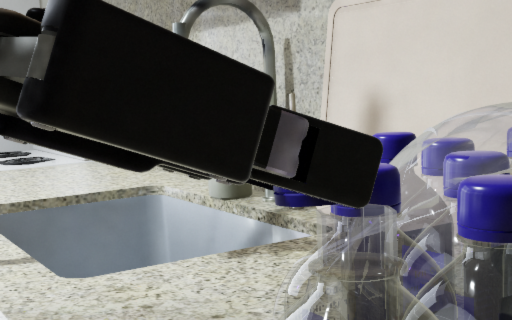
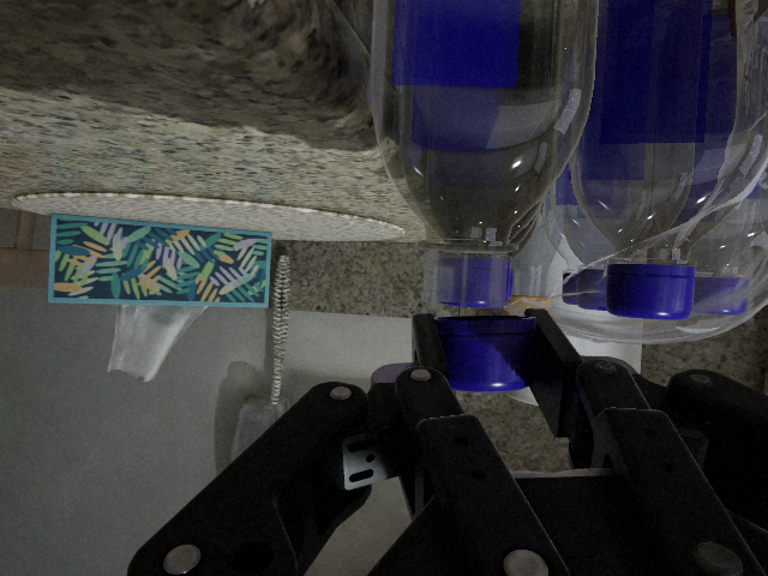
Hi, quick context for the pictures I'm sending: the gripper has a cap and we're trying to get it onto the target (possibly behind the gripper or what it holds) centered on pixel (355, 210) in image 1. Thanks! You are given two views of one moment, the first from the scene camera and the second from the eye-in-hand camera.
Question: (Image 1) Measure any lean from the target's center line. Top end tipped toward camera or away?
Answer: away

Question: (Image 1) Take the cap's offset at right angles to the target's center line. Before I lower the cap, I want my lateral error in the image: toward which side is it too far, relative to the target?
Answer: The left.

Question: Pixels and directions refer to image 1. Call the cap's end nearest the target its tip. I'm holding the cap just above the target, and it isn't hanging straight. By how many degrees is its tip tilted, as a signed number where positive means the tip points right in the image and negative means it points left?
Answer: 3.0°

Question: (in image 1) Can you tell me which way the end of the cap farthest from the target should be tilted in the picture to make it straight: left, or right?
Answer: Right
